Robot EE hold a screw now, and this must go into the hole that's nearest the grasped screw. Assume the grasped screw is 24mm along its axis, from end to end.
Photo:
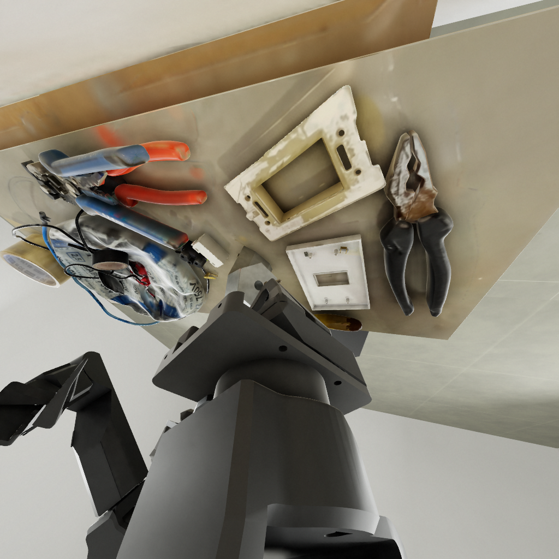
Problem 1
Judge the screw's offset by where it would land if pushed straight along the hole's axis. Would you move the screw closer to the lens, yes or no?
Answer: No
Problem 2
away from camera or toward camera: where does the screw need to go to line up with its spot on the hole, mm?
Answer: away from camera, 3 mm
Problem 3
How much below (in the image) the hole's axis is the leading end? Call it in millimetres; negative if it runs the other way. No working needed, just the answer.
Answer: +2
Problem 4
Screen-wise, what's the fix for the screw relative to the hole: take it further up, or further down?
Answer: Take it further up on the screen.
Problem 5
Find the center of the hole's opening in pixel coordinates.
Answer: [258, 285]
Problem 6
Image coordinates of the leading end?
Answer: [265, 284]
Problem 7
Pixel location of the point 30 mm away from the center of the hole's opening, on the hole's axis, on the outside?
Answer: [274, 279]
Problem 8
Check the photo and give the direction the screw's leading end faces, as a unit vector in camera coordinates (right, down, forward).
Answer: [-0.59, 0.18, 0.79]
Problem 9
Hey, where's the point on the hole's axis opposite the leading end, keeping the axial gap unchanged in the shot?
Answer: [267, 282]
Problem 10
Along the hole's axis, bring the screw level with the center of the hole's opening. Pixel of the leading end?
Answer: [257, 287]
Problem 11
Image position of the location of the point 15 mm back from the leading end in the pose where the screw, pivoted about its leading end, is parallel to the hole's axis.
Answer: [274, 282]
